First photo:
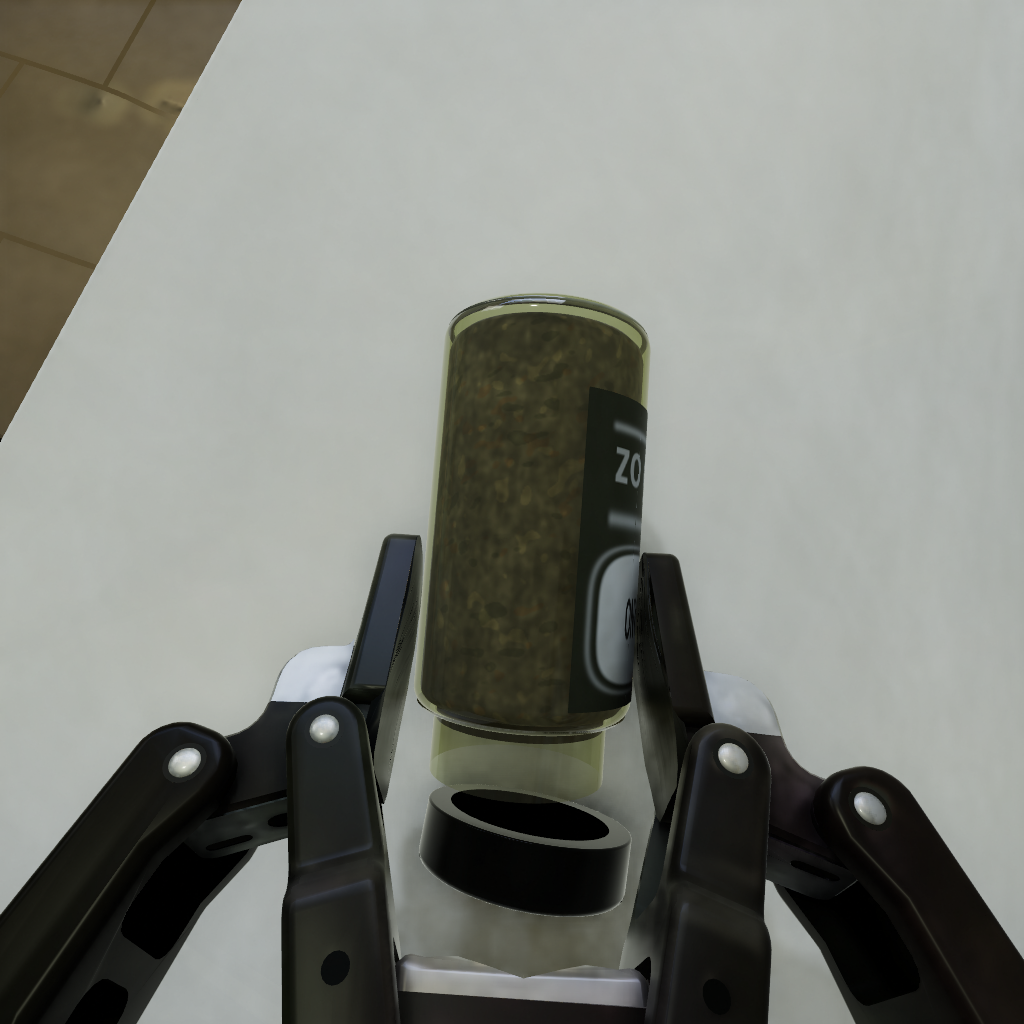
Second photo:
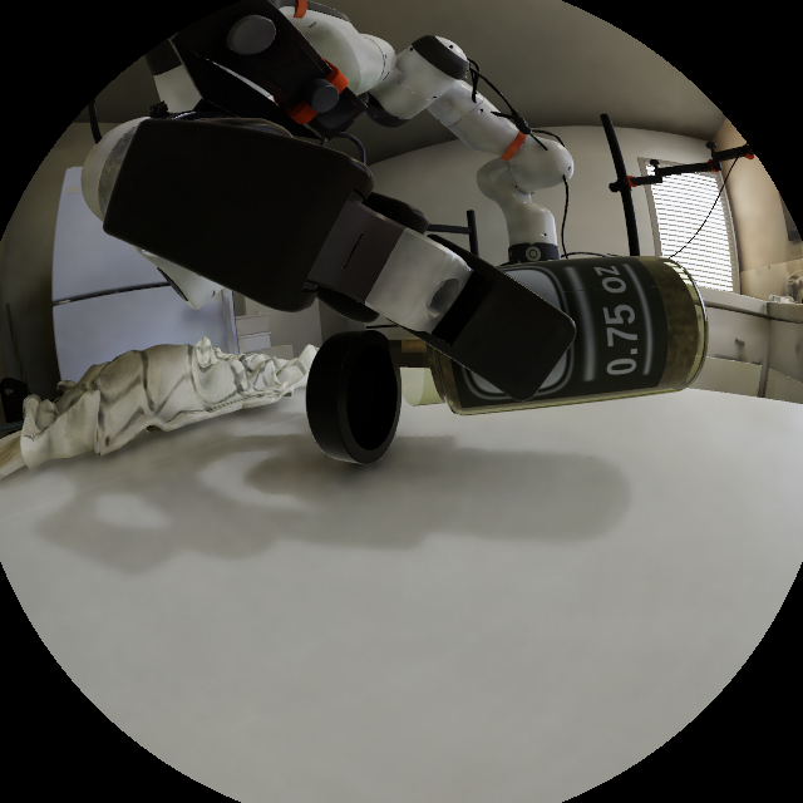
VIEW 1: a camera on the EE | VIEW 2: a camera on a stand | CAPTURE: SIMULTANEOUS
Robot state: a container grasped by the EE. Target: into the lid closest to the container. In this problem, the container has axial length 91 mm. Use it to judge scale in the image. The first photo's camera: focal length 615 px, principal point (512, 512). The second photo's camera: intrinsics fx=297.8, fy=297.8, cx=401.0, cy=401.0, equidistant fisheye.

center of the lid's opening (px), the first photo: (529, 812)
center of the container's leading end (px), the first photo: (515, 770)
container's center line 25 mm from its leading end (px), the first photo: (524, 644)
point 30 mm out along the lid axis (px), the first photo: (551, 673)
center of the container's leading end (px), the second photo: (408, 352)
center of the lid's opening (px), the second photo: (375, 397)
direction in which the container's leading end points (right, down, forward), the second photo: [-0.94, 0.10, 0.33]
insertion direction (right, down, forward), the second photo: [-0.92, -0.05, 0.39]
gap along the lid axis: 10 mm
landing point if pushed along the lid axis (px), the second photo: (379, 353)
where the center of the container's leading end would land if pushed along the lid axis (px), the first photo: (506, 825)

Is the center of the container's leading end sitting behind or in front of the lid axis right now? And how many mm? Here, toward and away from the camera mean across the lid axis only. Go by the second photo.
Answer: 2 mm behind

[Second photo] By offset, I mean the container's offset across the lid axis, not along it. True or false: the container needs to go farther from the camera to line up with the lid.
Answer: False

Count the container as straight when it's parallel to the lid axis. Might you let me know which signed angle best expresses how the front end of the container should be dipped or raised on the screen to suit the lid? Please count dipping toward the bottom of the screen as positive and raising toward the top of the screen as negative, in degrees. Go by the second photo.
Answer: -8.6°

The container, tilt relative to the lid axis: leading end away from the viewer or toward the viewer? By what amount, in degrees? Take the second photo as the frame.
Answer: 4.3° toward

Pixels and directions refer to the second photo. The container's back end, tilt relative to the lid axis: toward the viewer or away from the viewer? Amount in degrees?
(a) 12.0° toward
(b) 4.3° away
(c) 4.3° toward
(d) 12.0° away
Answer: b
